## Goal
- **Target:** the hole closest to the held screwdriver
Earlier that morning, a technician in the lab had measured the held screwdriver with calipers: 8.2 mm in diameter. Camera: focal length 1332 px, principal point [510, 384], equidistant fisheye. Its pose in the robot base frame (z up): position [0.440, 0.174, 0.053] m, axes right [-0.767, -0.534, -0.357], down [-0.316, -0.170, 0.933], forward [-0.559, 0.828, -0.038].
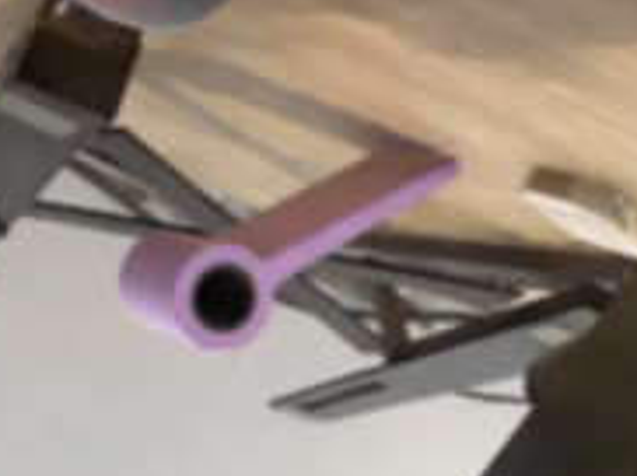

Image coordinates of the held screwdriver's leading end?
[549, 389]
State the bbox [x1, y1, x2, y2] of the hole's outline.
[196, 268, 251, 327]
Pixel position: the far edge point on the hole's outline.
[249, 306]
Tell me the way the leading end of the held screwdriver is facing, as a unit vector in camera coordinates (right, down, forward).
[-0.53, 0.28, 0.80]
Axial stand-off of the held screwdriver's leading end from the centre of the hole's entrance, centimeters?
12.7 cm
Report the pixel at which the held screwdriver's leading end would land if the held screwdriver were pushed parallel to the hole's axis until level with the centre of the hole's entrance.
[194, 279]
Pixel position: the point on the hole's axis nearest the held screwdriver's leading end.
[592, 419]
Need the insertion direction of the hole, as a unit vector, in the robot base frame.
[0.00, 1.00, 0.00]
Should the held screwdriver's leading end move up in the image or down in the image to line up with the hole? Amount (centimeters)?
down, 0.2 cm
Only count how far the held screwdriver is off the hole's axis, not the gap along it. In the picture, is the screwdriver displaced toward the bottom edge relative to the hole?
No
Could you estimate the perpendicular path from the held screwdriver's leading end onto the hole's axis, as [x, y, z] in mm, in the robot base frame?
[-7.5, 0.0, 1.3]
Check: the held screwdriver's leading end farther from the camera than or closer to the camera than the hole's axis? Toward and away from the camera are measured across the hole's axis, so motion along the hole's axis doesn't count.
closer
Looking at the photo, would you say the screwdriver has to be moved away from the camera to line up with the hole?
Yes
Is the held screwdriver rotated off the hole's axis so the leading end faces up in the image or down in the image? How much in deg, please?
Can't tell exactly from this view: somewhere between 19 deg up and 37 deg down. A closer look or another angle would help.
